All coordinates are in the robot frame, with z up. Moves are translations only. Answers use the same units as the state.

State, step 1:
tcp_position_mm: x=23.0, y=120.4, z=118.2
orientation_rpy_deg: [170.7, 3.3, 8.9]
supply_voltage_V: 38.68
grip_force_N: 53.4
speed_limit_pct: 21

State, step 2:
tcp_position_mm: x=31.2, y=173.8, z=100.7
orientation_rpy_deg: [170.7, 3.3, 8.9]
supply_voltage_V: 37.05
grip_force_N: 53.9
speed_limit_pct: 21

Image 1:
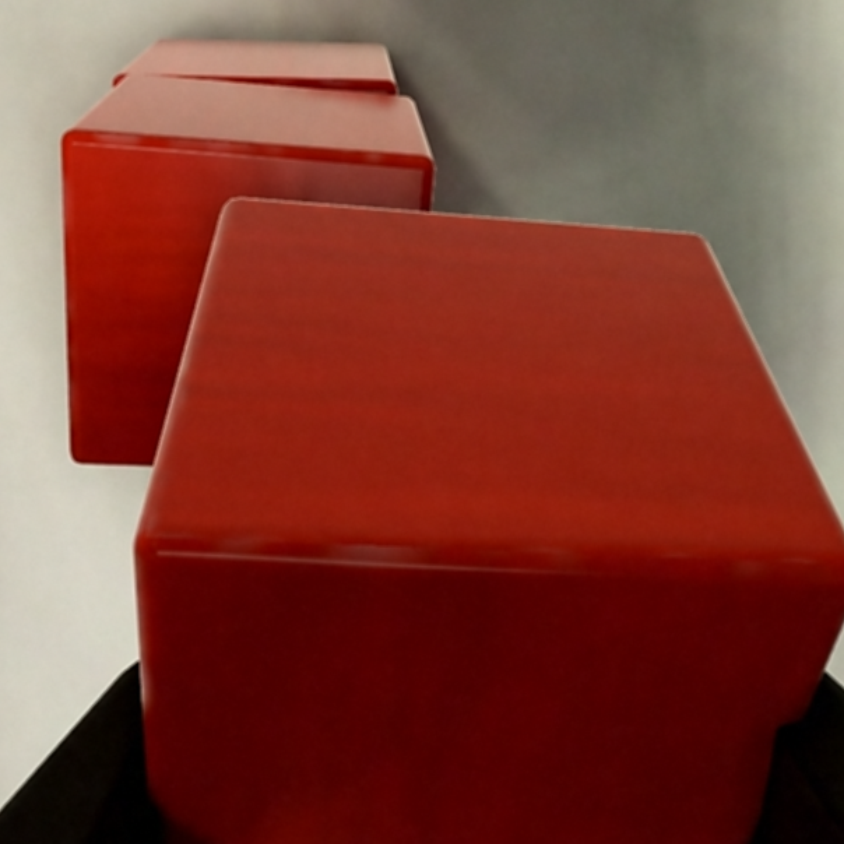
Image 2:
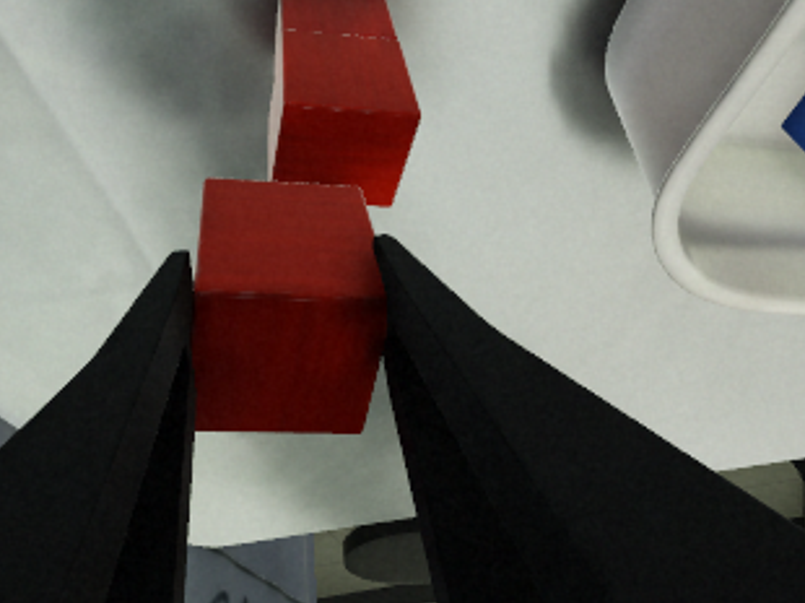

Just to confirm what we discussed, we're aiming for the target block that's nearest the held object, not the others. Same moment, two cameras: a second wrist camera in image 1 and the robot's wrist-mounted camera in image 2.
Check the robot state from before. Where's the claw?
x=31.2, y=173.8, z=100.7
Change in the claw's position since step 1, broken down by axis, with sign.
x=8.2, y=53.4, z=-17.5
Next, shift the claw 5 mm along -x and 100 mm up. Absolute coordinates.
x=26.2, y=173.8, z=200.7
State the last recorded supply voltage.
37.05 V
